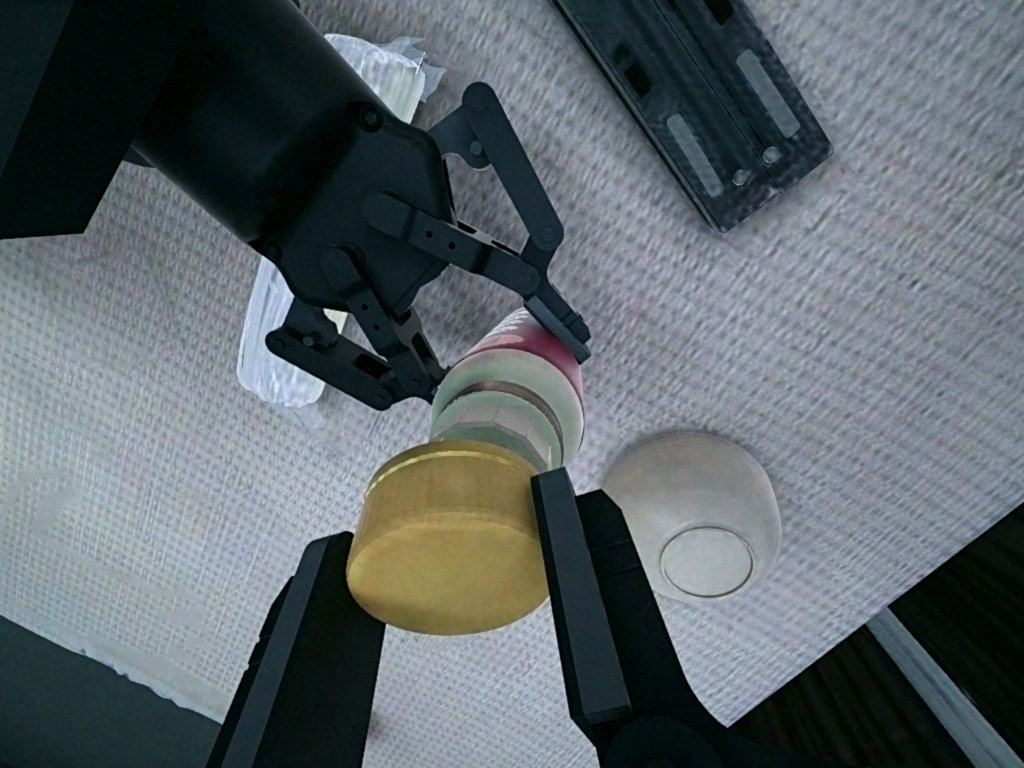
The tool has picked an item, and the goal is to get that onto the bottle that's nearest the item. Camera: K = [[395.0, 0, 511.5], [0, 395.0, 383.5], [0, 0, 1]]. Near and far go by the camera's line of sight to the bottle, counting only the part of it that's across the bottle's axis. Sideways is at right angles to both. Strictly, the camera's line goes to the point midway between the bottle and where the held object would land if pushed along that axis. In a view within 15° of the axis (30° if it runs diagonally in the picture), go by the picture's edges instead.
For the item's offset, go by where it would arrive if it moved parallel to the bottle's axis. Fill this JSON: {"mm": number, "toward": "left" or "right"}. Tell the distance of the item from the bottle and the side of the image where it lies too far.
{"mm": 3.3, "toward": "left"}
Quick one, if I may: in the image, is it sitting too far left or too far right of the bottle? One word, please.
left
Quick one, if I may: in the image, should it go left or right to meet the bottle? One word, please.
right
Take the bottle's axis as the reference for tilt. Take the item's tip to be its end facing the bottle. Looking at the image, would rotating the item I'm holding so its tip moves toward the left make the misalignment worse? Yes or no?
Yes
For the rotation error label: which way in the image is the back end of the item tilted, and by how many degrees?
Right, 16°
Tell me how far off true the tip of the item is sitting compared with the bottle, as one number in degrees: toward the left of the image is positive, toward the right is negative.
16°
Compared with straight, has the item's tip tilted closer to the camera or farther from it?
Closer to the camera.
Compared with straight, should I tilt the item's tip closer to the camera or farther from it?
Farther from the camera.
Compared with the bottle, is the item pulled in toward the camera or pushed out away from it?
Pulled in
